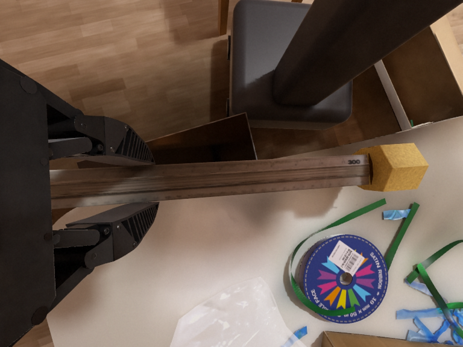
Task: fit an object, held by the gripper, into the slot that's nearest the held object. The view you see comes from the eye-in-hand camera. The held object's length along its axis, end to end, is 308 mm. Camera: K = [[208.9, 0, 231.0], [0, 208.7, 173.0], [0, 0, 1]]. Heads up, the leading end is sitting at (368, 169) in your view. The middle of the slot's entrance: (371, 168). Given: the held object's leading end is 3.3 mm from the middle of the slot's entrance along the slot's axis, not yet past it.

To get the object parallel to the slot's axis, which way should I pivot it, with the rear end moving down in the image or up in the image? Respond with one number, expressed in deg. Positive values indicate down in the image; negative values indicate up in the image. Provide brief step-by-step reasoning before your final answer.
Leading end at (368, 169)
50 mm back along its center line: (325, 172)
If it were straight, that would be at (322, 172)
The difference has a component of 0.4 px up in the image
At about 0.99 px/mm, that's 0.4 / 0.99 = 0.4 mm
Its rear end leans asin(0.4 / 50) = 0° that way
Answer: 0
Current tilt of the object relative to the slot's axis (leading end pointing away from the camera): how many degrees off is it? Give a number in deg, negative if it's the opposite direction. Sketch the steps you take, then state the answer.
If it were straight, the object would be seen about 52° from end-on
It's seen about 47° from end-on
Its rear end leans 52 - 47 = 5° closer to the camera, so its leading end points farther from the camera
Answer: 5
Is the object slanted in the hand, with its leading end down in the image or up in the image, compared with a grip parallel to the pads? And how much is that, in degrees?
1° down
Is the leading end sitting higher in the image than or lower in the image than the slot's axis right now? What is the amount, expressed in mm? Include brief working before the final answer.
Leading end at (368, 169), slot at (371, 168)
Gap along the axis ≈ 3.3 mm
Pushed straight in, it lands at (371, 169)
Its miss has a component of 0.4 px down in the image
Scale that way ≈ 0.96 px/mm
Offset = 0.4 / 0.96 = 0.4 mm
Answer: 0.4 mm lower
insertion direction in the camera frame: [0.99, -0.07, 0.08]
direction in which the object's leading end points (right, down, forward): [0.98, -0.06, 0.17]
